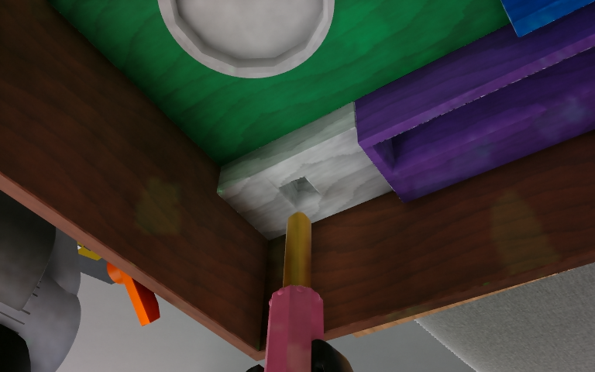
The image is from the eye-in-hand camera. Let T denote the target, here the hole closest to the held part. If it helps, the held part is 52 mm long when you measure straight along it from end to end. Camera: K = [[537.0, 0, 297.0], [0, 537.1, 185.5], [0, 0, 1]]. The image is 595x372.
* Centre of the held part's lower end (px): (299, 215)
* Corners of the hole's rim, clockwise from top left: (279, 188), (304, 177), (321, 195), (296, 206)
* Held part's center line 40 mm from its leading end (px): (294, 343)
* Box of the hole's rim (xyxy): [279, 177, 321, 206]
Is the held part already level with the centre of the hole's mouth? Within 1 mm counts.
No
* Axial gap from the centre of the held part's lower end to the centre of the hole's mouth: 8.9 mm
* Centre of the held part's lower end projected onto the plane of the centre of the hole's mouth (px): (300, 191)
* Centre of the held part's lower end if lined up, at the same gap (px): (299, 216)
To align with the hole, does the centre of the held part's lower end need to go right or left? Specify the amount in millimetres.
Right, 0.1 mm
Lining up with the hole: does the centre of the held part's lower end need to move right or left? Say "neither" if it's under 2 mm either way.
neither
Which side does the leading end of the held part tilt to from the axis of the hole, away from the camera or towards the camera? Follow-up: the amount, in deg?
Away, 9°
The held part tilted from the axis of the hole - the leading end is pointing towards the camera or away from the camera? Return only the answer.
Away
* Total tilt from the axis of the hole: 9°
